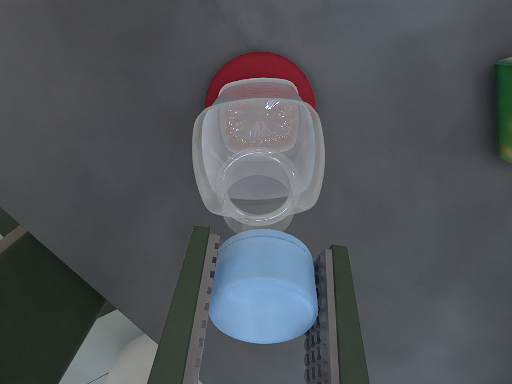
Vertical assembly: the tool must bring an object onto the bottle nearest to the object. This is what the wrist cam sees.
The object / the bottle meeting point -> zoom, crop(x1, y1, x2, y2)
crop(150, 110, 390, 350)
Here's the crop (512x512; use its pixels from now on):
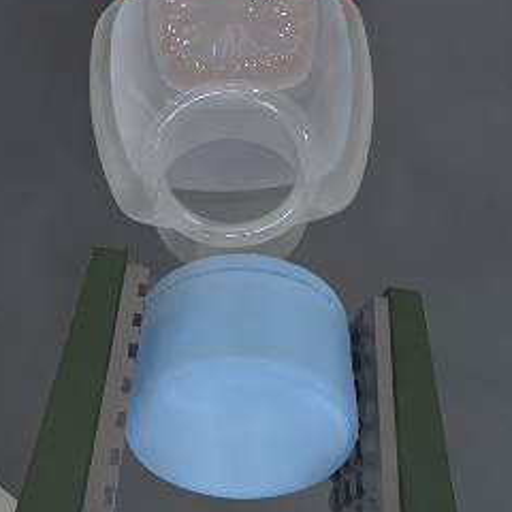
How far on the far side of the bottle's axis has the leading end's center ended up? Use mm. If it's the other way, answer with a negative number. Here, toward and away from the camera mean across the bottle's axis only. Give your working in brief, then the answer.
Leading end at (242, 328), bottle at (231, 168)
Gap along the axis ≈ 30.3 mm
Pushed straight on, it lands at (240, 231)
Its miss has a component of 63.5 px to the far side
Scale that way ≈ 4.81 px/mm
Offset = 63.5 / 4.81 = 13.2 mm
=> 13.2
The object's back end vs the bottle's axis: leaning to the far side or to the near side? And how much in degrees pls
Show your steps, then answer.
Leading end at (242, 328)
10 mm back along its center line: (241, 383)
If it were straight, that would be at (242, 372)
The difference has a component of 12.2 px to the far side
At about 5.7 px/mm, that's 12.2 / 5.7 = 2.1 mm
Its back end leans asin(2.1 / 10) = 12° that way, so its leading end points to the near side
=> Far side, 12°
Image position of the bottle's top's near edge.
(230, 78)
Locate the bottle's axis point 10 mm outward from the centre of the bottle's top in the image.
(230, 192)
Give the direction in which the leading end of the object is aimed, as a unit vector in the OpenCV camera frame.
[0.03, -0.60, 0.80]
